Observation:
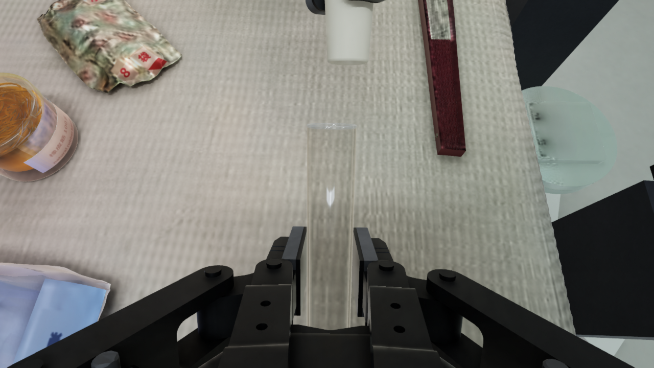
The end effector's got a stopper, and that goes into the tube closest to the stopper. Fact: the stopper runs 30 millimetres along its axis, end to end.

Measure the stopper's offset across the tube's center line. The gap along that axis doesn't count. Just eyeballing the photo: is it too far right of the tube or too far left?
It's too far right.
